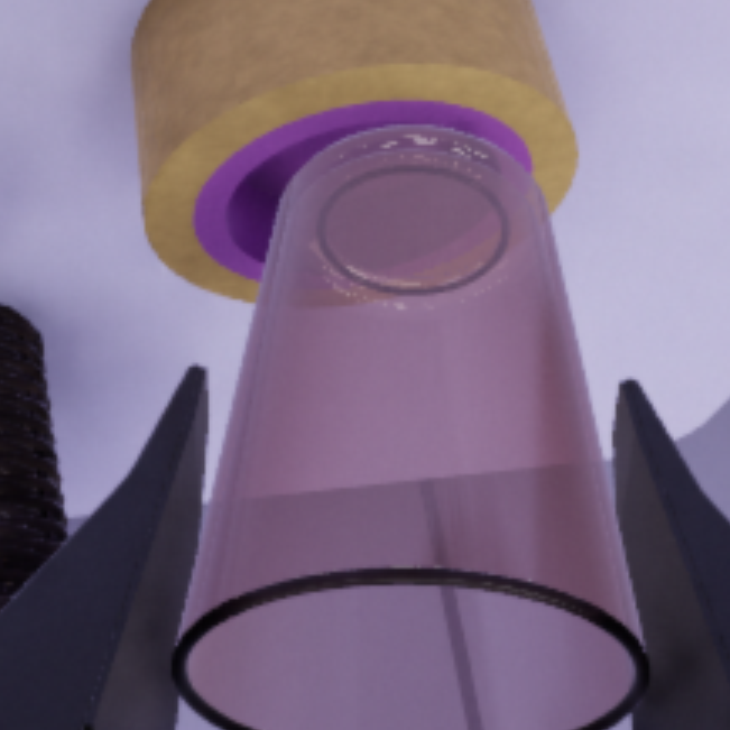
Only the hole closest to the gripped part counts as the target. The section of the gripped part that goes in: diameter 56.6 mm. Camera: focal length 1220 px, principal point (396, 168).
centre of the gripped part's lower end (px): (413, 211)
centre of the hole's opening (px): (365, 204)
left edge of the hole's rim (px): (228, 233)
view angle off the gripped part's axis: 47°
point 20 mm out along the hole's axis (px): (382, 289)
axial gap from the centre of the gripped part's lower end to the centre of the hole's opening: 7.3 mm
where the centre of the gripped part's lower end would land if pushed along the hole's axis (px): (406, 181)

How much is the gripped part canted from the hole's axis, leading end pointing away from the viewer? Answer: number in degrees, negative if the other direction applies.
13

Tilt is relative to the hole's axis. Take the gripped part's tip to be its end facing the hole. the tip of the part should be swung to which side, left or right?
left

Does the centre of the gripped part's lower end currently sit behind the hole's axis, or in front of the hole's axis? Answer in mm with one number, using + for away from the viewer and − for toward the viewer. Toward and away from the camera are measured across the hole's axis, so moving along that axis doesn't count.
-5.6
